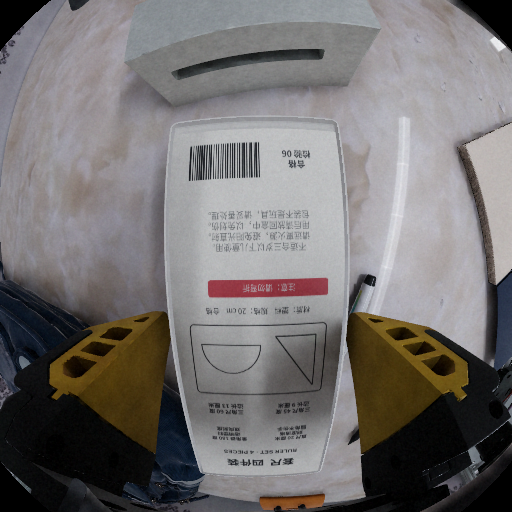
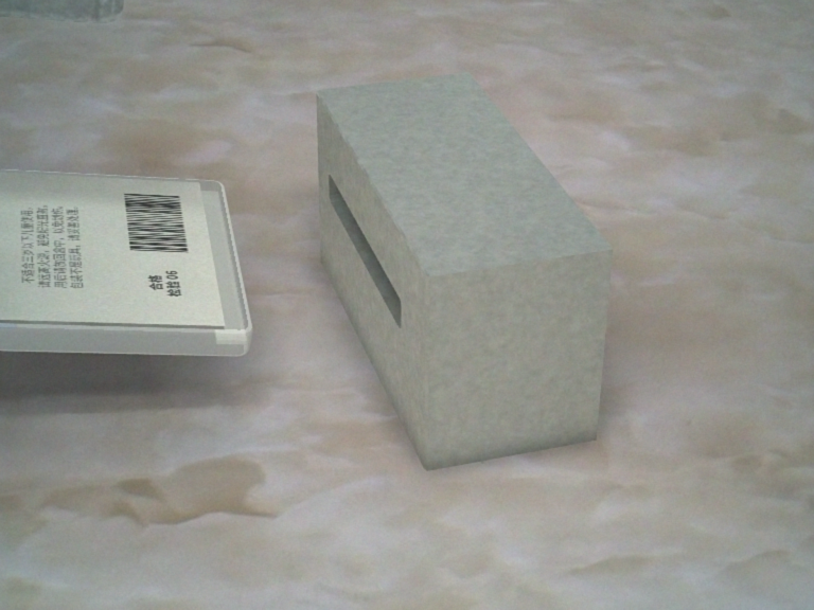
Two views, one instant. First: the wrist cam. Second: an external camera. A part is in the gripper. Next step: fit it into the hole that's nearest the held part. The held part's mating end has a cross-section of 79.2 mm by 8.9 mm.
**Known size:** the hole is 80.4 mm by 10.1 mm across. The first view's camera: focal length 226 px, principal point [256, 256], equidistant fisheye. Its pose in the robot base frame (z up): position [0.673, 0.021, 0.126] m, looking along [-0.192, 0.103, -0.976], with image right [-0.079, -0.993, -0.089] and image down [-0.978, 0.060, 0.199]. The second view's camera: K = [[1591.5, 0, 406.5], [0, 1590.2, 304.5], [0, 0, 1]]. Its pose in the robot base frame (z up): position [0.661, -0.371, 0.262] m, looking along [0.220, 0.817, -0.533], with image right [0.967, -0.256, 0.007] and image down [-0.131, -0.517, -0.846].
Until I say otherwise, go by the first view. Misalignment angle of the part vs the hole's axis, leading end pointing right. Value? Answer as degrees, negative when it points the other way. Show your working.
Leading end at [254, 118]
50 mm back along its center line: [256, 223]
If it were straight, that would be at [267, 222]
The difference has a component of 10.4 px left
At about 2.3 px/mm, that's 10.4 / 2.3 = 4.5 mm
Its tail end leans asin(4.5 / 50) = 5° that way, so its leading end points right
=> 5
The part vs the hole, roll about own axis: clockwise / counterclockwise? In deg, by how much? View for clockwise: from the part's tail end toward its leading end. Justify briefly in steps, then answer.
Across its leading end, its midline runs from [175, 125] to [334, 122]
Matched to the hole, that would run from [177, 128] to [336, 119]
So it's rolled about 5° clockwise
=> 5 degrees clockwise
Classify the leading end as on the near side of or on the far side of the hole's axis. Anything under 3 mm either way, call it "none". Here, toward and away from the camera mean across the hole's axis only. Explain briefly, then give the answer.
The first view: leading end at [254, 118], hole at [246, 59]
The second view: leading end at [237, 263], hole at [362, 246]
Let g be the gap along the axis, d the offset away from the first view's camera, and s the offset to the right in the first view
s ≈ -0.2 mm
In the first view it looks 29.2 mm out along the axis: 0.78 g + 0.63 d = 29.2
In the second view it looks -0.4 mm across the axis (down is positive): 0.83 d + 0.55 s = -0.4
Solving: g = 37.7 mm, d = -0.3 mm
=> none
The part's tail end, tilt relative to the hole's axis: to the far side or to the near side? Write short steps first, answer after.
If it were straight, the part would be seen about 66° from end-on
It's seen about 57° from end-on
Its tail end leans 66 - 57 = 9° to the near side, so its leading end points to the far side
=> Near side
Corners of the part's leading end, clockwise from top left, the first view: [172, 121], [337, 118], [331, 126], [178, 129]
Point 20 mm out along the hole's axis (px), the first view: [251, 88]
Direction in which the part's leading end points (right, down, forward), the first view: [-0.01, -1.00, -0.04]
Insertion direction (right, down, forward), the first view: [-0.11, -0.98, -0.19]
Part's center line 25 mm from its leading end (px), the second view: [151, 260]
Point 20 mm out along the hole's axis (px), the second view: [297, 256]
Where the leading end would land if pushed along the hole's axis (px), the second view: [362, 245]
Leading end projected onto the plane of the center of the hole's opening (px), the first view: [246, 59]
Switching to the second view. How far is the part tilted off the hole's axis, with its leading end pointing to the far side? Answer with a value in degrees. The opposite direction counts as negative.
1
